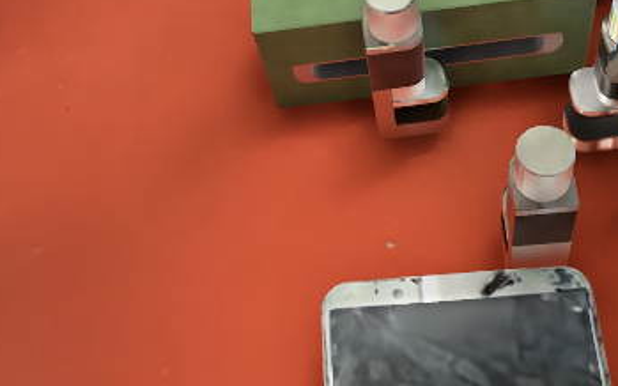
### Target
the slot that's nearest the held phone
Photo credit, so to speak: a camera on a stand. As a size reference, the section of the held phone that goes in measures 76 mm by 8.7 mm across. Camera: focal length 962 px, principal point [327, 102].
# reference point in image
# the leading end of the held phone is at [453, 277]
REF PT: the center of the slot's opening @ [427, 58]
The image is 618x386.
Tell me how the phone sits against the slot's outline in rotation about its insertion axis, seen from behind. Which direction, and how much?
Clockwise, 2 degrees

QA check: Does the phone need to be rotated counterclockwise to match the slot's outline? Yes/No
Yes

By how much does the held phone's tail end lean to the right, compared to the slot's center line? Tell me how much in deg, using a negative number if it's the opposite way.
-2

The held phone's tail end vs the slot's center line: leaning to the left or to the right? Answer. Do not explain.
left

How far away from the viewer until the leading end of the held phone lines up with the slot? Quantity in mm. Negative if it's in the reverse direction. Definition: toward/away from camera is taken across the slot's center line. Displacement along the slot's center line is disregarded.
3

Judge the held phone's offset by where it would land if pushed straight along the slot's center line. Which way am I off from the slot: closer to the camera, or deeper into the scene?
Closer to the camera.

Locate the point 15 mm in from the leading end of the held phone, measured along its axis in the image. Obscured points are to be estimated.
[459, 328]

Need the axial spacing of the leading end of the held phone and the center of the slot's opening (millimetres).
78

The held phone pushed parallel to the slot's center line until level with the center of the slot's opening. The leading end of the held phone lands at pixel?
[422, 54]

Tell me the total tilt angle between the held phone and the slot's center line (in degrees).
2
